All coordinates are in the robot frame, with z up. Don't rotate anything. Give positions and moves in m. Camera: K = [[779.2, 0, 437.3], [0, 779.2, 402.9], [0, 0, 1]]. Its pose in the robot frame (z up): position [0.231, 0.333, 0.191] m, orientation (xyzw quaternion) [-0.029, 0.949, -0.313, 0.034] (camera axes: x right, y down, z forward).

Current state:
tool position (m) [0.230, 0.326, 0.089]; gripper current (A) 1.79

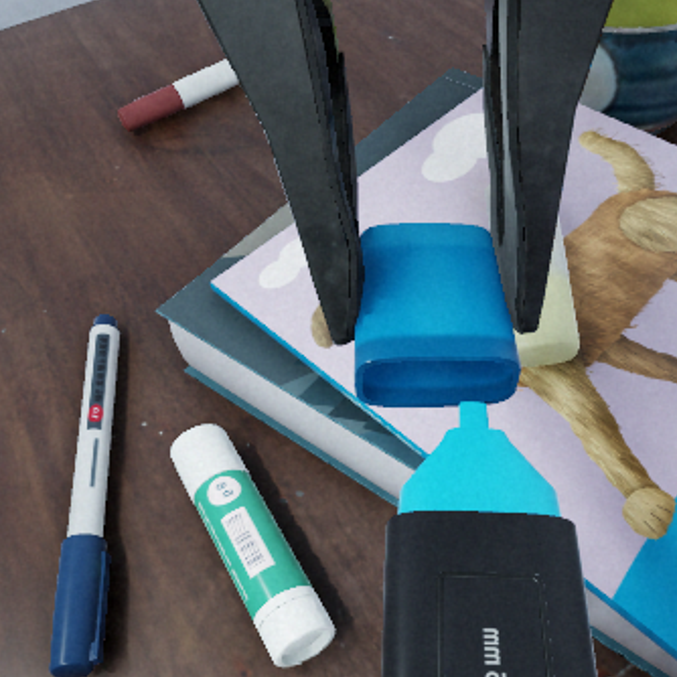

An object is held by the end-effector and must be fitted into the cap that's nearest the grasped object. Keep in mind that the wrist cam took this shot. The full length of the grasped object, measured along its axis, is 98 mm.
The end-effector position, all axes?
[0.230, 0.326, 0.089]
